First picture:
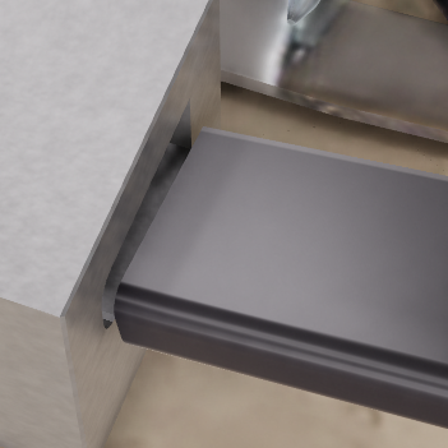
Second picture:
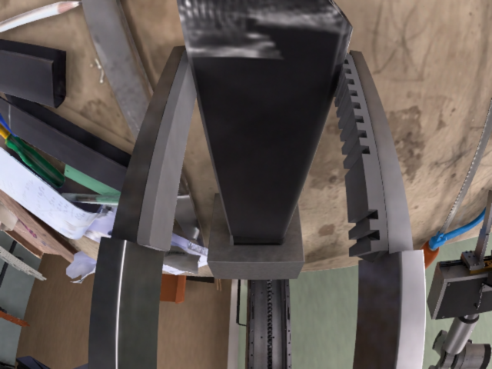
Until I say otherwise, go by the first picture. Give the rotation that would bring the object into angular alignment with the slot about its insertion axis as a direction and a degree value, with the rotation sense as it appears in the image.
anticlockwise 4 deg
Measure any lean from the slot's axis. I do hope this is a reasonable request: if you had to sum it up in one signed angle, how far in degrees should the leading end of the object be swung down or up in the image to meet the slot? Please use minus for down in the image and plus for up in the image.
+4°
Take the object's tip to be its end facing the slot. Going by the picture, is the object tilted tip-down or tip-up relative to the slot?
tip-down
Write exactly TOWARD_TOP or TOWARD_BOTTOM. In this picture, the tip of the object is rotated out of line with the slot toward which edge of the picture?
TOWARD_BOTTOM
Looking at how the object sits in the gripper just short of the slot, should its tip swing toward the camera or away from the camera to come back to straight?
Its tip should swing 10° toward the camera.
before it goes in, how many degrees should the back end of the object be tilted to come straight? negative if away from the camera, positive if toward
-10°
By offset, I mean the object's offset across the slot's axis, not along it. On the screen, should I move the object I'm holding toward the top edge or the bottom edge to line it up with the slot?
top
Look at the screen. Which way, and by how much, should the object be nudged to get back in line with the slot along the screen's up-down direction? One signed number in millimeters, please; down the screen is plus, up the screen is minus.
-3 mm
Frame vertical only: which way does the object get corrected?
Toward the top
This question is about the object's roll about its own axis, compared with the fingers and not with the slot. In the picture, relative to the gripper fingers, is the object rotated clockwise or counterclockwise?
It's rotated clockwise.
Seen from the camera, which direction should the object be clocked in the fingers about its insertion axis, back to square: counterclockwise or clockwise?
counterclockwise
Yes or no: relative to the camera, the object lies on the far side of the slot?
Yes
